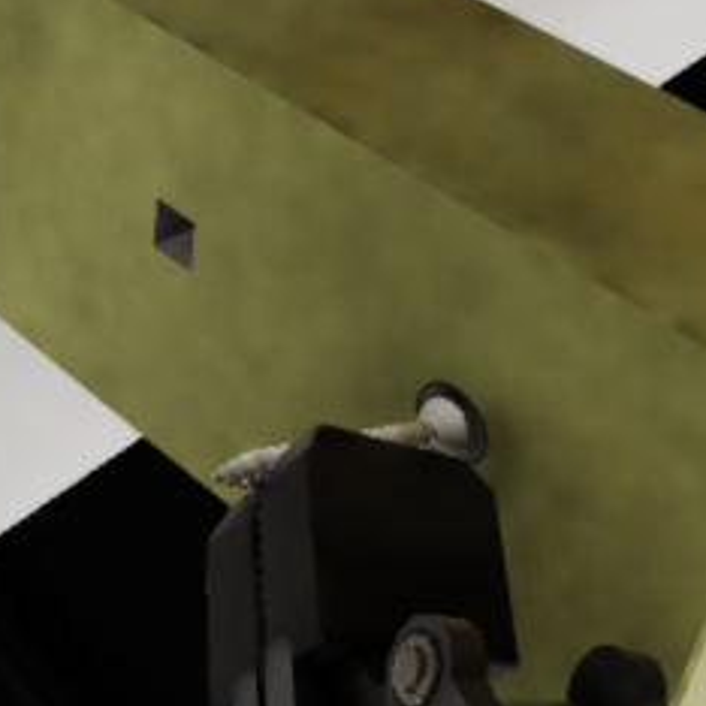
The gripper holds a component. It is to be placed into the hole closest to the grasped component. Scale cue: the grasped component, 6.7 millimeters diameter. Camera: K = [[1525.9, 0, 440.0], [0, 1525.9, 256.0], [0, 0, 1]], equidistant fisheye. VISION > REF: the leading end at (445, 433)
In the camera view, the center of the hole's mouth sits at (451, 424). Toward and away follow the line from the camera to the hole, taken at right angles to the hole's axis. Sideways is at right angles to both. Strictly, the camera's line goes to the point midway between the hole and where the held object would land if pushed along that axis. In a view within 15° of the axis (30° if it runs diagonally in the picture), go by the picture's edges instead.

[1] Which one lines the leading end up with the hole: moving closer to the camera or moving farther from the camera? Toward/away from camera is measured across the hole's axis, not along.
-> Farther
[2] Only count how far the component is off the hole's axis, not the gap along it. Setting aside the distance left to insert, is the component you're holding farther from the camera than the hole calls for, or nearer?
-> Nearer
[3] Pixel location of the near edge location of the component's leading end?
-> (468, 420)
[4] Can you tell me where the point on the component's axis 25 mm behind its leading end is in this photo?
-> (216, 477)
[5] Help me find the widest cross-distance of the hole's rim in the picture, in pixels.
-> 86 px
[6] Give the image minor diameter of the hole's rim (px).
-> 57 px
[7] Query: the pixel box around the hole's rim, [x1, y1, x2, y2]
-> [418, 384, 484, 463]
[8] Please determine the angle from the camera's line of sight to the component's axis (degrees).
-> 47 degrees
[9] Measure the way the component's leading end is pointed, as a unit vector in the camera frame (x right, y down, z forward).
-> [0.72, -0.06, 0.69]
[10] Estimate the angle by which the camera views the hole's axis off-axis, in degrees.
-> 49 degrees
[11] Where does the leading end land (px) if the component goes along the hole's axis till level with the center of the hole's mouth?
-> (468, 420)
